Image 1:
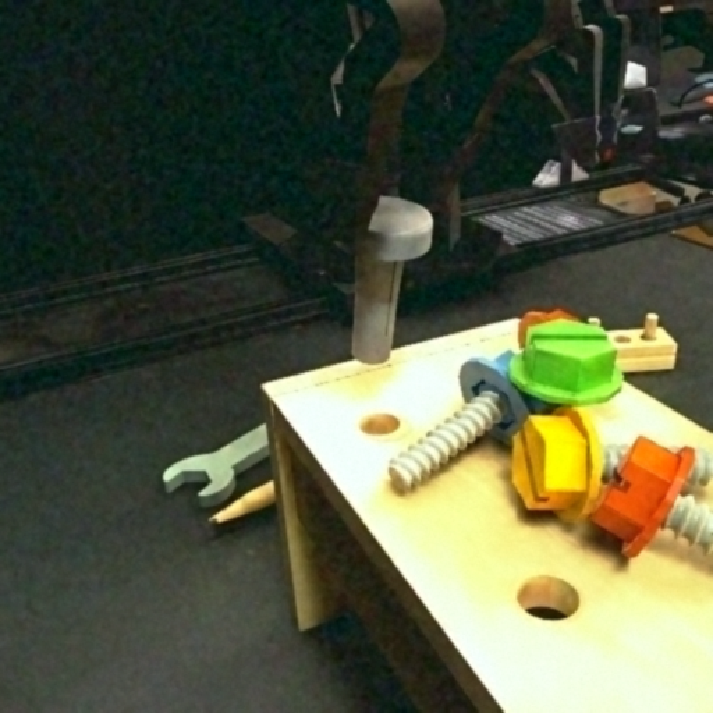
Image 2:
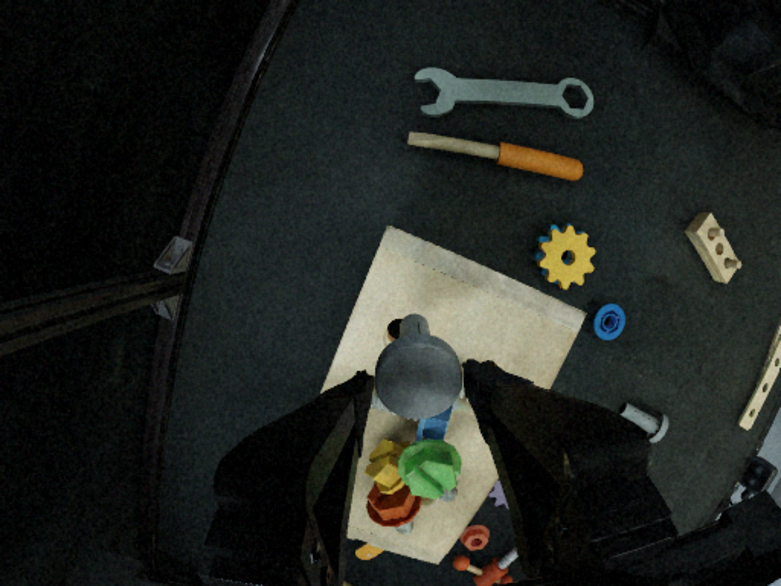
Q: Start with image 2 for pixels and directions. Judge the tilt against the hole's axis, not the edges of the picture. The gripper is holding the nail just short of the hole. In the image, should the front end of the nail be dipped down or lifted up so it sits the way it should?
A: down
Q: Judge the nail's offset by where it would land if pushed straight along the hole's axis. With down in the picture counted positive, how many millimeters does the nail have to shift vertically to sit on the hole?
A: 8.7 mm
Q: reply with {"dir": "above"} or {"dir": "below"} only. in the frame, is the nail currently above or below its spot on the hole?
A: {"dir": "above"}
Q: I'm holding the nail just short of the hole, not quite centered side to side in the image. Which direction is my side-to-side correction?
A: Leftward.
